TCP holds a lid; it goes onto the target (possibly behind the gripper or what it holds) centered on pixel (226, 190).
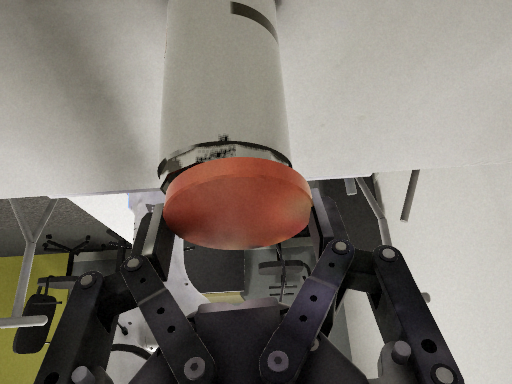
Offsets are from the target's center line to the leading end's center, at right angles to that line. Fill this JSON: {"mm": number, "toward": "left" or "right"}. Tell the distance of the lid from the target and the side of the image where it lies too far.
{"mm": 6.4, "toward": "right"}

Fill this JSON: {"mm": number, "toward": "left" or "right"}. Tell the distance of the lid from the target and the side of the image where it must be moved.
{"mm": 6.4, "toward": "left"}

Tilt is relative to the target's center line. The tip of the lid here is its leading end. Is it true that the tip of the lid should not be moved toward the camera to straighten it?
No
